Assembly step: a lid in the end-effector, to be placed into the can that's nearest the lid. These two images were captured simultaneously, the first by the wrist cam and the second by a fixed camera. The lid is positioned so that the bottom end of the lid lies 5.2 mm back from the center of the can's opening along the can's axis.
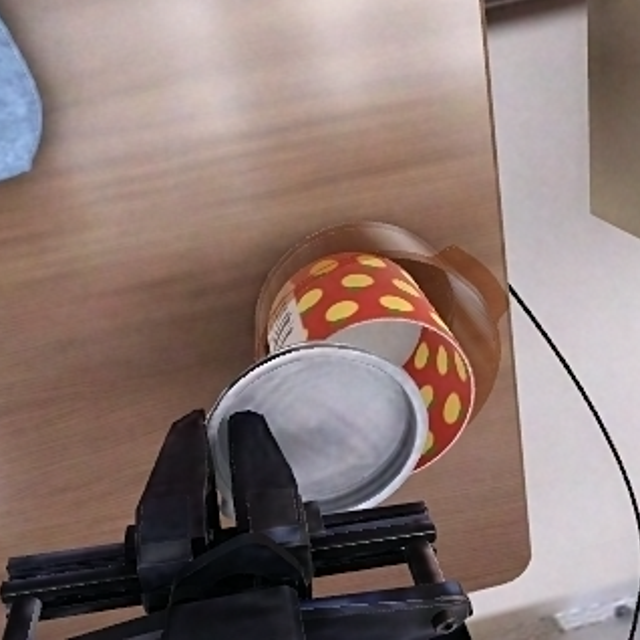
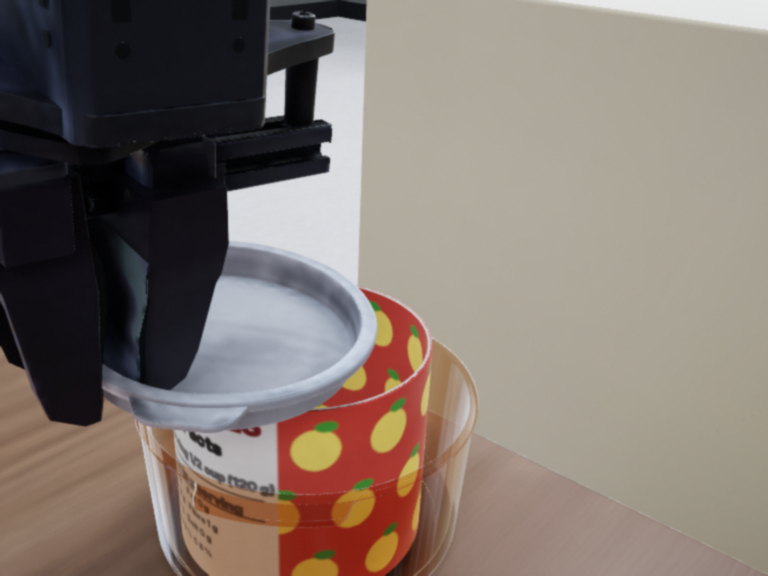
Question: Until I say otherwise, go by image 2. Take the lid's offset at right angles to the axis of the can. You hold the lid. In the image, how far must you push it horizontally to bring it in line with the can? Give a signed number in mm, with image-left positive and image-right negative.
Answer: -18.4 mm
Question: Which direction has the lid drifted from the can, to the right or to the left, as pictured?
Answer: It has drifted to the left.
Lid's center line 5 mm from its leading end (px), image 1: [315, 433]
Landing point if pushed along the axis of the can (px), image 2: [220, 365]
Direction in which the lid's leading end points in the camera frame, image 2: [-0.12, 0.87, 0.48]
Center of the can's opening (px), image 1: [379, 405]
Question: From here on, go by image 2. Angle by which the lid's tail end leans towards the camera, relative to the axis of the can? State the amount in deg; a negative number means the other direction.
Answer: 3
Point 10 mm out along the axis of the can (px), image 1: [387, 424]
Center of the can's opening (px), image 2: [301, 336]
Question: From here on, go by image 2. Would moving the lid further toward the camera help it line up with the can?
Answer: No
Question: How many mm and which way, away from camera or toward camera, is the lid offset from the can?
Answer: 11.6 mm toward the camera.
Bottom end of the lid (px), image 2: [219, 345]
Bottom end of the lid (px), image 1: [312, 422]
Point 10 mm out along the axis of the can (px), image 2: [301, 298]
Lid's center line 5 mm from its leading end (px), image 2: [220, 325]
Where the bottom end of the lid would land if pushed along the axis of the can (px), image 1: [310, 412]
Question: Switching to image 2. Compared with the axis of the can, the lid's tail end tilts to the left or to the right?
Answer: Right
